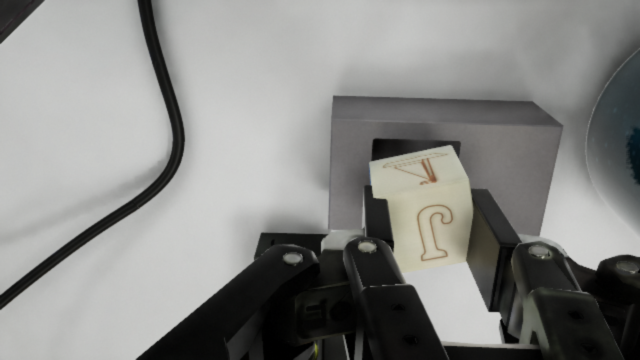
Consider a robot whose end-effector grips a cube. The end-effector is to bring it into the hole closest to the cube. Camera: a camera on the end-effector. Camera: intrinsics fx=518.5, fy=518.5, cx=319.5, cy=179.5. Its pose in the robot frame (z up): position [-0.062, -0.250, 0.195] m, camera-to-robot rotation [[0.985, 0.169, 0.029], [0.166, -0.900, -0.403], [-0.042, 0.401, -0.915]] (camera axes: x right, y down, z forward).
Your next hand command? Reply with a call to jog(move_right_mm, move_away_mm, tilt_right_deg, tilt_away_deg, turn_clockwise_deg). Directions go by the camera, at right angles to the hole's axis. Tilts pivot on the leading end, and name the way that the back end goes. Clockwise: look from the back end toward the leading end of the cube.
jog(-0.1, -0.3, 1, -1, 15)

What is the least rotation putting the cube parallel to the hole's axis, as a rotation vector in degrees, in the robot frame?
[-1, 0, 0]

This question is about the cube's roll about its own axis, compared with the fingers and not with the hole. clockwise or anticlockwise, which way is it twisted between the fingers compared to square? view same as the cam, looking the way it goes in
anticlockwise

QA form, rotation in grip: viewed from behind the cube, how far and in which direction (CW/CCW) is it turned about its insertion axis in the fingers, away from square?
15° CCW

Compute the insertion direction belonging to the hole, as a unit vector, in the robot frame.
[0.00, 0.00, -1.00]
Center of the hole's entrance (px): (412, 179)
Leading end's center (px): (416, 189)
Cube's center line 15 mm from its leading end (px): (421, 208)
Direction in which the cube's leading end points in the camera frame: [0.05, -0.42, 0.91]
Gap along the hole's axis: 8.2 mm
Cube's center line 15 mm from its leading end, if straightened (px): (421, 207)
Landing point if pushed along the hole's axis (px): (413, 180)
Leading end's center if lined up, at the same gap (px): (415, 188)
